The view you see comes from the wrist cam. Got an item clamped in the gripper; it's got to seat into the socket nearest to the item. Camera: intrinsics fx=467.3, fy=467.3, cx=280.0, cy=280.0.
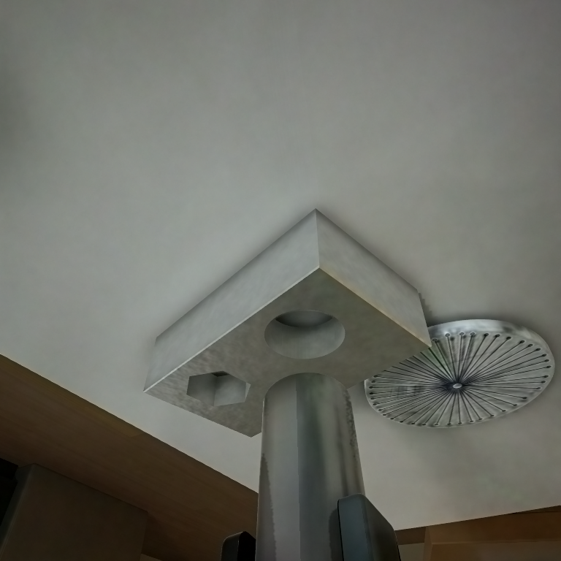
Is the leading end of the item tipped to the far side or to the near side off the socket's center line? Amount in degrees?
12° to the far side
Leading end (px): (306,403)
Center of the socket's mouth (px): (304,335)
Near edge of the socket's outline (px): (303,309)
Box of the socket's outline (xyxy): [264, 309, 345, 358]
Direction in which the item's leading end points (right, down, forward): [0.01, -0.55, 0.84]
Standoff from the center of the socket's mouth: 31.3 mm
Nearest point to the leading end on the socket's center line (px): (306,403)
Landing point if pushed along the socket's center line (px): (304,335)
